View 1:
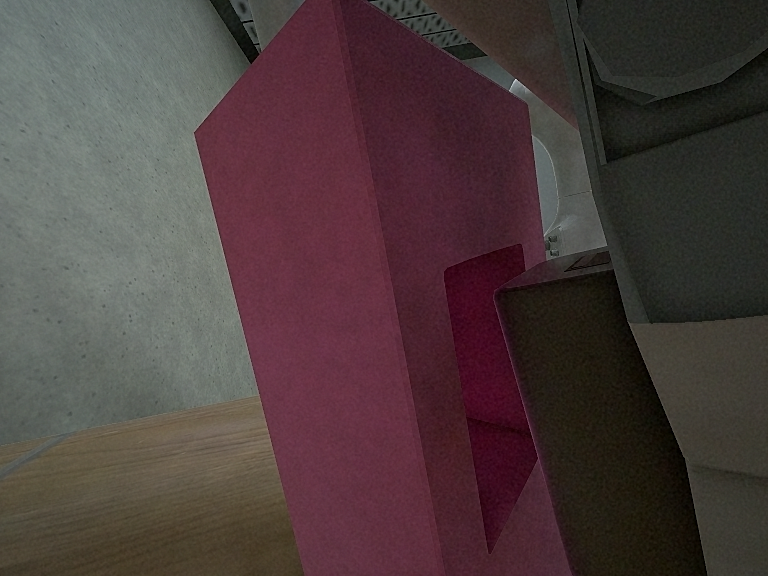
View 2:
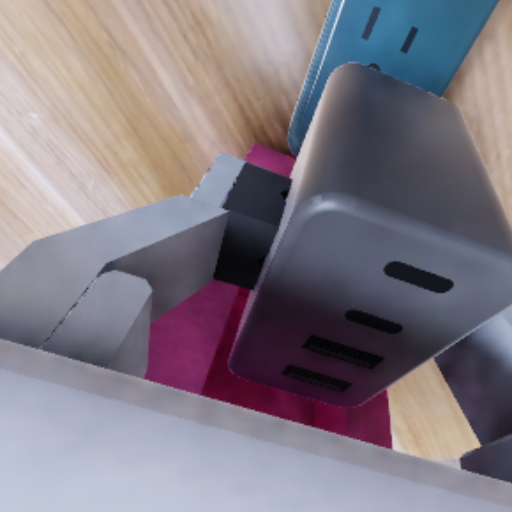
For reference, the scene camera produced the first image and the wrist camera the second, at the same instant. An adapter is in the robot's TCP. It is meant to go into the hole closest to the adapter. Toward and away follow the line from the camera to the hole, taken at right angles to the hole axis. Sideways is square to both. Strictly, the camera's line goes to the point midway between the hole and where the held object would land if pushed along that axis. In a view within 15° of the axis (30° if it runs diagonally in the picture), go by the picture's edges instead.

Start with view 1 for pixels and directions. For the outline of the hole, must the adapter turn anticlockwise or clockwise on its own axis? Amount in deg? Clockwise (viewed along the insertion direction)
clockwise, 0.4 degrees
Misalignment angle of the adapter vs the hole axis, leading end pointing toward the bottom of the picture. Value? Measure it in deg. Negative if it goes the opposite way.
7.3
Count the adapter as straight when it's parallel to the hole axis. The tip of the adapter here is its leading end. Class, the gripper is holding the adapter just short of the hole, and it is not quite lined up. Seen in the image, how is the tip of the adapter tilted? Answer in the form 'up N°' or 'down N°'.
down 7.3°
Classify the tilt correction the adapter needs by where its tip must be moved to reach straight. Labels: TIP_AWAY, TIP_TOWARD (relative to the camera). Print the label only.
TIP_TOWARD
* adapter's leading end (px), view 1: (548, 395)
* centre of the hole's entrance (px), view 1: (508, 375)
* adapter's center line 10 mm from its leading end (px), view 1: (619, 398)
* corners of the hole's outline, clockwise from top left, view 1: (442, 268), (522, 241), (547, 439), (489, 557)
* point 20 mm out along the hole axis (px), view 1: (647, 394)
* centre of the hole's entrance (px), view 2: (290, 329)
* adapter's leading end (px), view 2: (304, 308)
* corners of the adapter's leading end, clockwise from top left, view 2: (273, 234), (354, 262), (346, 411), (229, 377)
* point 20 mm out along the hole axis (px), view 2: (319, 281)
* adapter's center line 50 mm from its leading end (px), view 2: (408, 150)
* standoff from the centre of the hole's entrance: 6.9 mm
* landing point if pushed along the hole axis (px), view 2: (294, 324)
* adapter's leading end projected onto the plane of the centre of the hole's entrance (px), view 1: (507, 388)
